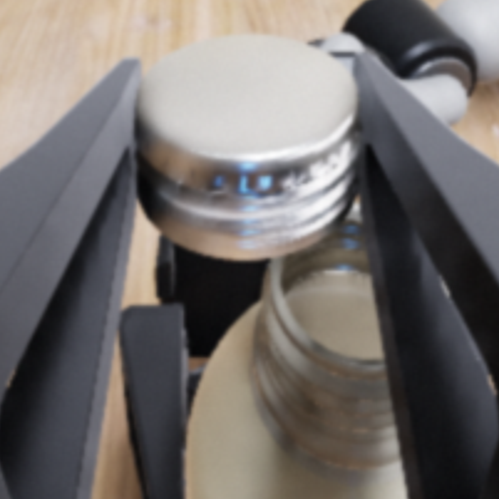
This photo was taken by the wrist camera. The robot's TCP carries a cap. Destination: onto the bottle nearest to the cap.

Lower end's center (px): (248, 170)
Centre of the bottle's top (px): (357, 274)
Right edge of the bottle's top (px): (449, 285)
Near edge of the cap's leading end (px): (230, 259)
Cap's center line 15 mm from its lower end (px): (248, 94)
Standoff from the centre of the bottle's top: 22 mm
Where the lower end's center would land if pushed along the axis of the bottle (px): (246, 258)
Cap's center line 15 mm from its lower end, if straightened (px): (249, 102)
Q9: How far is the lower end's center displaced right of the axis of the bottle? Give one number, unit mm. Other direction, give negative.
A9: -21
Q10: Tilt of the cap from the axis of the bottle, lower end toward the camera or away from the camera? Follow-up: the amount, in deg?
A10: Toward, 8°
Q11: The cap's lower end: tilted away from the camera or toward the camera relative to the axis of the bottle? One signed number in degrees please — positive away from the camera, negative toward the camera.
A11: -8
